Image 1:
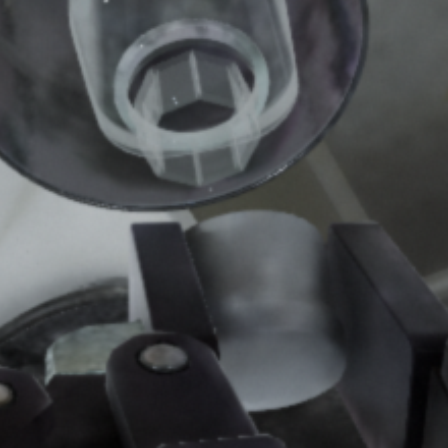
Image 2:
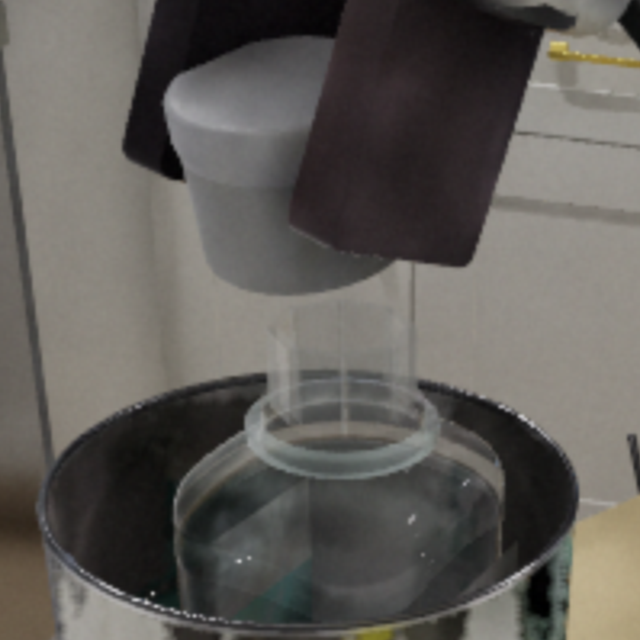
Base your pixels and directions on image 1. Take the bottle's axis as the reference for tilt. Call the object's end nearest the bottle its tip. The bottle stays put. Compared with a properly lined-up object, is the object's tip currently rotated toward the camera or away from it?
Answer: The tip is rotated 14° toward the camera.
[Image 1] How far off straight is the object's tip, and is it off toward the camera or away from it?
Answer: 14°, toward the camera
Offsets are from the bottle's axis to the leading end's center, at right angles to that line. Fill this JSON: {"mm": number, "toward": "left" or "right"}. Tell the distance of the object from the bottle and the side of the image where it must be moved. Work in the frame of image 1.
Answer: {"mm": 3, "toward": "left"}
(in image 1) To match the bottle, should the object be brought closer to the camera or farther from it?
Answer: Closer
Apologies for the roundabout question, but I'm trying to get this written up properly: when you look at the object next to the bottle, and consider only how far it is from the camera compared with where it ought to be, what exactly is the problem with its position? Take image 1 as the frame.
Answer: It's too far from the camera
